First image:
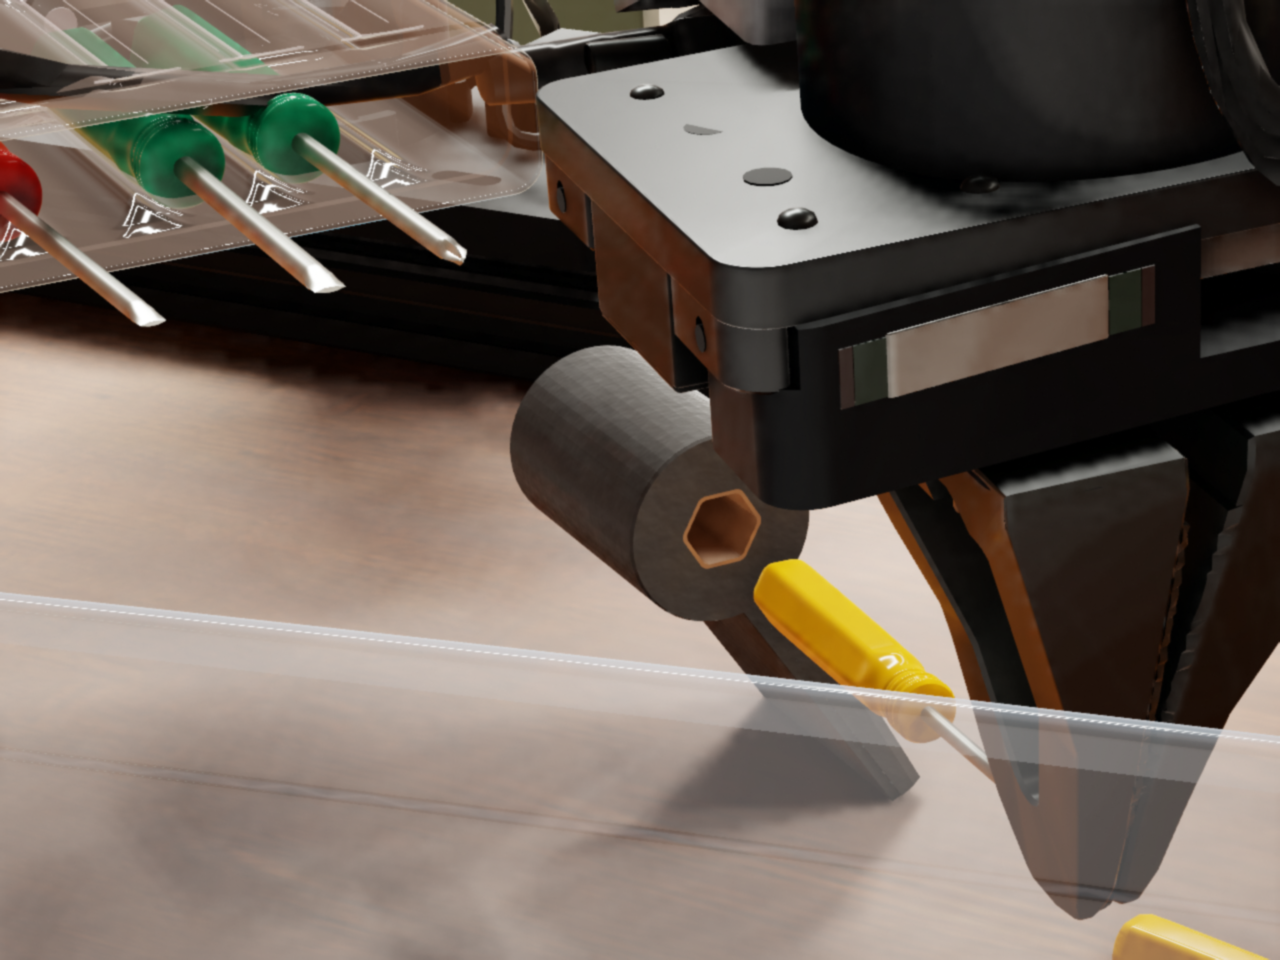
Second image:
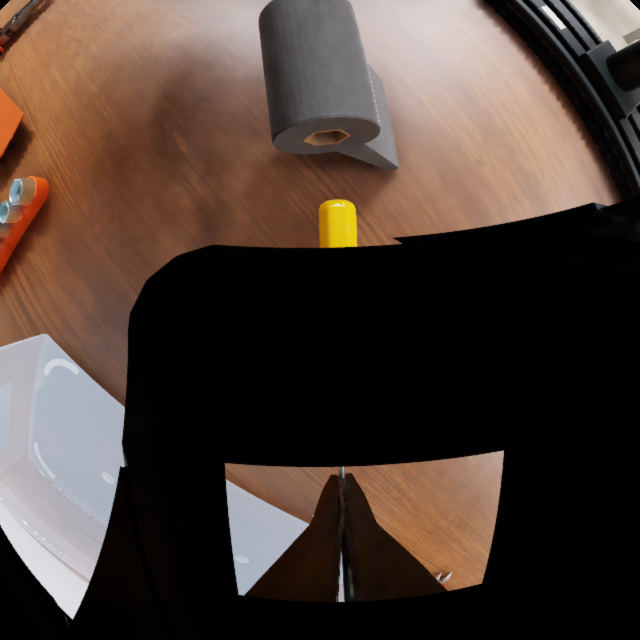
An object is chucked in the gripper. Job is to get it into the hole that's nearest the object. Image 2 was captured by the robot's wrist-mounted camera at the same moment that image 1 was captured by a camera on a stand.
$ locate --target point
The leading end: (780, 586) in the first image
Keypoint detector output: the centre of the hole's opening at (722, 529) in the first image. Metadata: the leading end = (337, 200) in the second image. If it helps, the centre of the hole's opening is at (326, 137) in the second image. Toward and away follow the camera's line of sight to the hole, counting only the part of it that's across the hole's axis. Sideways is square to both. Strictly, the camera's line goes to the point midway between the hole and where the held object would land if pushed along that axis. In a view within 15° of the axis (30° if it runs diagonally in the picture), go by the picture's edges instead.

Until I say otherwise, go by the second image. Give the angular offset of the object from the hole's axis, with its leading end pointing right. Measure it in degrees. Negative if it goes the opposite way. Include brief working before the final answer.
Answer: Leading end at (337, 200)
50 mm back along its center line: (341, 377)
If it were straight, that would be at (357, 372)
The difference has a component of 16.2 px left
At about 3.38 px/mm, that's 16.2 / 3.38 = 4.8 mm
Its tail end leans asin(4.8 / 50) = 6° that way, so its leading end points right
So: 6
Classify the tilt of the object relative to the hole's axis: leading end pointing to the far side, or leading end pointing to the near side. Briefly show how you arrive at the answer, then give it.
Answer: Leading end at (337, 200)
50 mm back along its center line: (341, 377)
If it were straight, that would be at (357, 372)
The difference has a component of 4.2 px to the near side
At about 1.43 px/mm, that's 4.2 / 1.43 = 2.9 mm
Its tail end leans asin(2.9 / 50) = 3° that way, so its leading end points to the far side
So: Far side
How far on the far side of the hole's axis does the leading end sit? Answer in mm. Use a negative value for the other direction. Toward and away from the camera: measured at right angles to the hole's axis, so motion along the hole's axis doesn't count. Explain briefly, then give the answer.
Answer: The second image: leading end at (337, 200), hole at (326, 137)
The first image: leading end at (780, 586), hole at (722, 529)
Let g be the gap along the axis, d the offset away from the second image's camera, and s the offset to the right in the second image
s ≈ 0.2 mm
In the second image it looks 17.3 mm out along the axis: 0.94 g + 0.33 d = 17.3
In the first image it looks 1.6 mm across the axis (down is positive): 0.67 d - 0.74 s = 1.6
Solving: g = 17.5 mm, d = 2.6 mm
So: 2.6
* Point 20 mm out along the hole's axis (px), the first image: (785, 575)
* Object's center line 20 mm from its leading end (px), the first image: (833, 631)
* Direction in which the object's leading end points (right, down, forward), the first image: [-0.33, -0.29, 0.90]
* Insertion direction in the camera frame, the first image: [-0.42, -0.32, 0.85]
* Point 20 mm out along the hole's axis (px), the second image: (337, 208)
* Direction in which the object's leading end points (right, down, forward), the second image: [-0.03, -0.98, -0.20]
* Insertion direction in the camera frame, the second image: [-0.13, -0.96, -0.25]
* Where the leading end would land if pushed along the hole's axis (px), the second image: (328, 140)
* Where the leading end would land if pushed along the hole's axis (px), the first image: (725, 544)
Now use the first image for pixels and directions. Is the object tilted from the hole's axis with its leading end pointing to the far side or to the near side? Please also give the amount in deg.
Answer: 6° to the far side
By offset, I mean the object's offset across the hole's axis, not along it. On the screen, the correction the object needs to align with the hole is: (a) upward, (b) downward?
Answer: (a) upward
